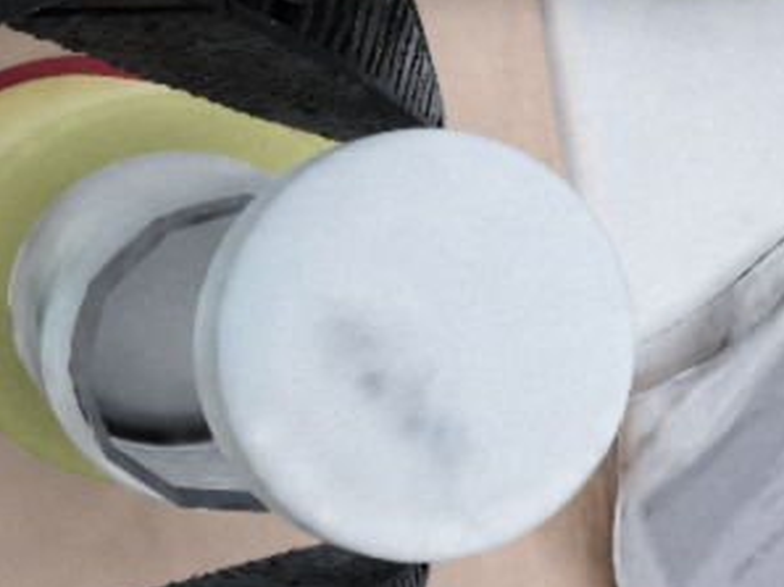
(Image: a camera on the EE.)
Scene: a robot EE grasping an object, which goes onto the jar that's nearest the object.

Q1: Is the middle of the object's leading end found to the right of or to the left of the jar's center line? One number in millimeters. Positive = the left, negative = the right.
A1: -11.0

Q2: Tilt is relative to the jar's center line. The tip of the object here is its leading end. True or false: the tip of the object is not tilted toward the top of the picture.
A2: True

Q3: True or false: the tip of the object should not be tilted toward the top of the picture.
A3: False

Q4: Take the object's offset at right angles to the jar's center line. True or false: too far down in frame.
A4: False

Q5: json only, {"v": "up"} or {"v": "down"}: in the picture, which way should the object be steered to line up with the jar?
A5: {"v": "down"}

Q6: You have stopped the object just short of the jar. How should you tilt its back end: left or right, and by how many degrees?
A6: Left, 3.0°

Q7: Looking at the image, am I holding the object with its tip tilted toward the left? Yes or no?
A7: Yes

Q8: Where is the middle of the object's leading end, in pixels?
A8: (421, 343)

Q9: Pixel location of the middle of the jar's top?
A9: (263, 360)

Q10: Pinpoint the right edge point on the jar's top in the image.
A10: (421, 331)

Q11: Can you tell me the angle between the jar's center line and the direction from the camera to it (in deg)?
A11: 20.6 degrees

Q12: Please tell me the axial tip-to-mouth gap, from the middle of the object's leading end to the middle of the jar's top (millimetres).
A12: 41.4 mm

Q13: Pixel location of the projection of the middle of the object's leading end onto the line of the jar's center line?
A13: (350, 427)

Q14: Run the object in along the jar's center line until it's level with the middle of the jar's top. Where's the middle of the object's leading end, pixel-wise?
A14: (326, 290)
